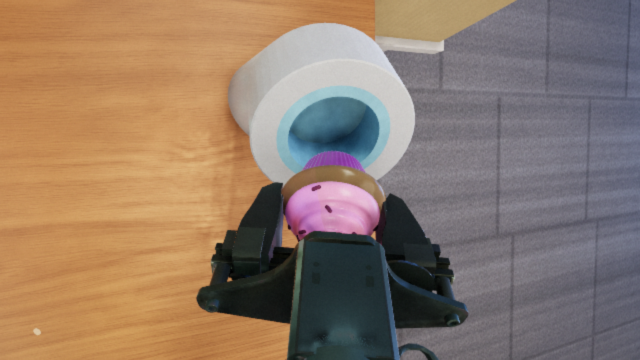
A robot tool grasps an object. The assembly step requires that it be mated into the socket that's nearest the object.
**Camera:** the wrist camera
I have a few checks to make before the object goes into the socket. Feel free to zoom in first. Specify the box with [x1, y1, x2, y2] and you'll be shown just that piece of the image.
[230, 50, 440, 260]
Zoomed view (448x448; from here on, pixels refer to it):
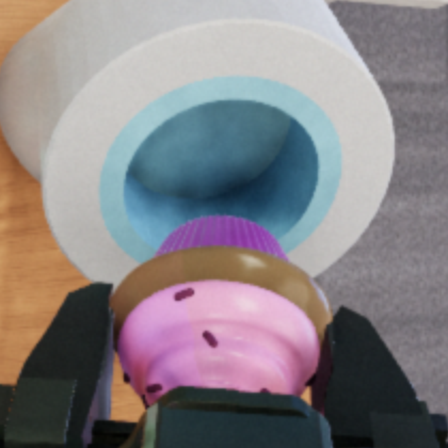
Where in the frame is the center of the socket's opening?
(222, 187)
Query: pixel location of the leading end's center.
(221, 258)
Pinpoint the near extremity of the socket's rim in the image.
(198, 104)
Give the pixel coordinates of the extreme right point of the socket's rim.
(318, 158)
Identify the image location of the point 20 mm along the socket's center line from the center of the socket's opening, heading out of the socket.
(237, 235)
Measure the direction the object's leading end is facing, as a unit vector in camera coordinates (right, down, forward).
[0.04, -0.72, 0.70]
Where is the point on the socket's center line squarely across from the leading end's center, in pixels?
(239, 242)
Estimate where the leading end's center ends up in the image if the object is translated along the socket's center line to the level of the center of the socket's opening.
(205, 202)
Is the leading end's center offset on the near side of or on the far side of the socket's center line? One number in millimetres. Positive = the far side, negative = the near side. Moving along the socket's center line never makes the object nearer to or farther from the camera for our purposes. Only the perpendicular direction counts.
3.1
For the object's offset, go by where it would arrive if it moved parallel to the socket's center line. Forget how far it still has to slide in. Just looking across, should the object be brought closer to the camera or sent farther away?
closer
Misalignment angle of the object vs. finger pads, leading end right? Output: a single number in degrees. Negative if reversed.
0.4
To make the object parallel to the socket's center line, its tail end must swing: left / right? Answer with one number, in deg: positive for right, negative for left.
12.2
